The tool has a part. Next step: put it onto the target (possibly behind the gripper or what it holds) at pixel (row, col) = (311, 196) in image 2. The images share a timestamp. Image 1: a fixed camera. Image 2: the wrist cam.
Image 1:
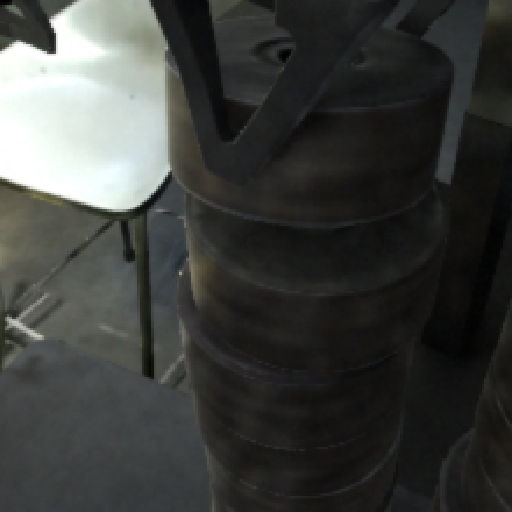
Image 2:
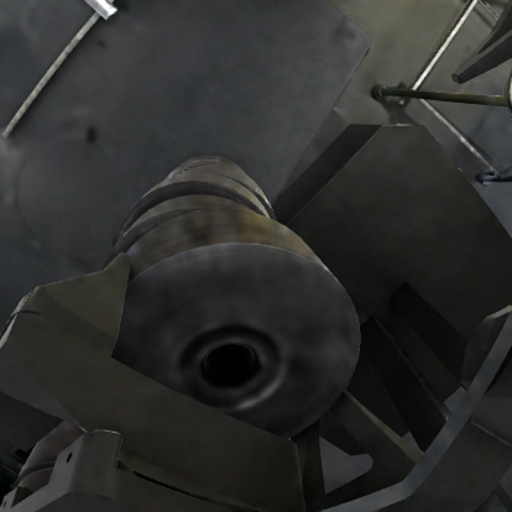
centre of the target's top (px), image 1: (314,197)
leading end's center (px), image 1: (300,157)
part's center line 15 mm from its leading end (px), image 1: (302,120)
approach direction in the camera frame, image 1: [0.03, 0.80, 0.61]
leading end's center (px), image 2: (218,314)
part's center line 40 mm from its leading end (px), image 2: (231,369)
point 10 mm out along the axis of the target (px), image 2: (194,320)
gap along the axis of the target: 11 mm
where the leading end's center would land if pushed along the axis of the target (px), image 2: (219,303)
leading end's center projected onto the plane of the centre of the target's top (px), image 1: (299,181)
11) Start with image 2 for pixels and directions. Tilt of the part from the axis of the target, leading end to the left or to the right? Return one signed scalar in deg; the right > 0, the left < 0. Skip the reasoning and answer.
-7.8
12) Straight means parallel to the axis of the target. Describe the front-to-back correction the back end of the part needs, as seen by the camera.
Leaning toward the camera
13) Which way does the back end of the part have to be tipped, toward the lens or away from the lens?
Toward the lens
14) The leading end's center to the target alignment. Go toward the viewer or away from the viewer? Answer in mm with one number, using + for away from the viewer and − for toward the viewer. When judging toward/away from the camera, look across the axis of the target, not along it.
5
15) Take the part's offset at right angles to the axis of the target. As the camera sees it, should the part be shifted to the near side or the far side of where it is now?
the far side
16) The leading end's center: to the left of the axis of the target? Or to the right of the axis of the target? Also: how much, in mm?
right, 10 mm
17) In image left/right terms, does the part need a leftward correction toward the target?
Yes
